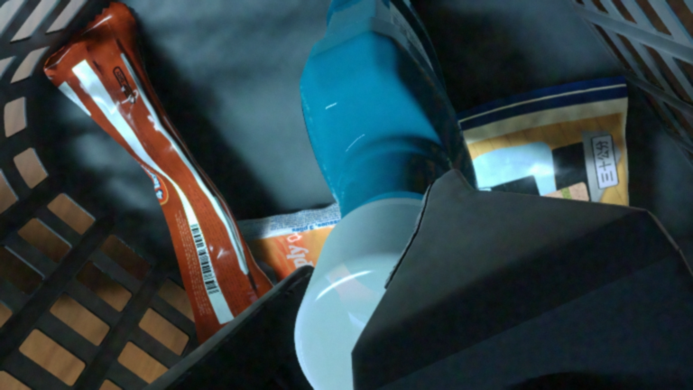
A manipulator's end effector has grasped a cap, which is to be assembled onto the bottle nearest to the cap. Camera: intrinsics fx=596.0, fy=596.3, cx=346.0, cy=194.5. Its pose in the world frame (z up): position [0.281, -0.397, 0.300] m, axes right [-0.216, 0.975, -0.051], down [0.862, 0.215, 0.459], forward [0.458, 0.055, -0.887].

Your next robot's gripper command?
Tilt the cap's rear end 4 degrees right and 6 degrees away from the camera, pivoting on its leading end. Shift the cap 2.3 mm towards the camera. Then slide it straight on.

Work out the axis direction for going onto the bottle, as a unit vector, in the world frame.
[0.00, 0.00, -1.00]

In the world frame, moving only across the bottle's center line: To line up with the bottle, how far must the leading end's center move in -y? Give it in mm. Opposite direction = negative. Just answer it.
0.4

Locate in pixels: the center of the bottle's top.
[400, 248]

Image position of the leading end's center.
[400, 271]

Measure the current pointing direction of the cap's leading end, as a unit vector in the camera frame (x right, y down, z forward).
[0.12, -0.37, 0.92]

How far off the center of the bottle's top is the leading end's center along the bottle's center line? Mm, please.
5.0 mm

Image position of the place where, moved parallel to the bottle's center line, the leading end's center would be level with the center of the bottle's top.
[399, 257]

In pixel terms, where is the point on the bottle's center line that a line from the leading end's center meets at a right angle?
[401, 262]

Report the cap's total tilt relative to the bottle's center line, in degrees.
7
